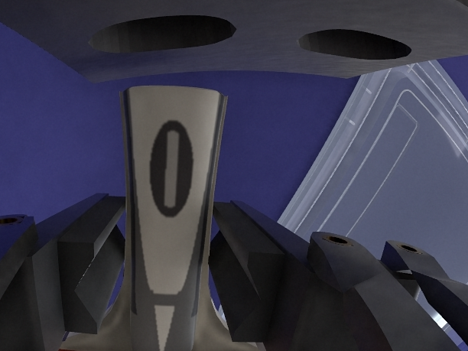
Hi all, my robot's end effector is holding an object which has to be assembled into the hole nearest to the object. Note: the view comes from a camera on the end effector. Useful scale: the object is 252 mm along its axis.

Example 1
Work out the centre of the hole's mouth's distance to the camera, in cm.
8.9 cm
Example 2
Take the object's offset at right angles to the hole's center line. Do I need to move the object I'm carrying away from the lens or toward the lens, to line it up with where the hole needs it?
I need to move it toward the lens.
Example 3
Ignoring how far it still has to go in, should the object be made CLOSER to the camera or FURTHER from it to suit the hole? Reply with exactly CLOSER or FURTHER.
CLOSER
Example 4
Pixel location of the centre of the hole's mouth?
[162, 35]
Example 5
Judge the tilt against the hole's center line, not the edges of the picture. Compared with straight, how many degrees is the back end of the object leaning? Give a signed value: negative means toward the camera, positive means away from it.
-2°
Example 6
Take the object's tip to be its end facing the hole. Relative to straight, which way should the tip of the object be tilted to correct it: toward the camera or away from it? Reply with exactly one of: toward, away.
toward
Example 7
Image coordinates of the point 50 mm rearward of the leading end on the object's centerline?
[167, 237]
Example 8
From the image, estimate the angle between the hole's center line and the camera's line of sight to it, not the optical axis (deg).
70°
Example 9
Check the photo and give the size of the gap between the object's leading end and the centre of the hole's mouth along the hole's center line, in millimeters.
13.8 mm
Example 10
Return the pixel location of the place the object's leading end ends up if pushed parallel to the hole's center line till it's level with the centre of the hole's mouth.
[169, 54]
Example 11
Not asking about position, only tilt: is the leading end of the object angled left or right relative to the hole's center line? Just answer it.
right
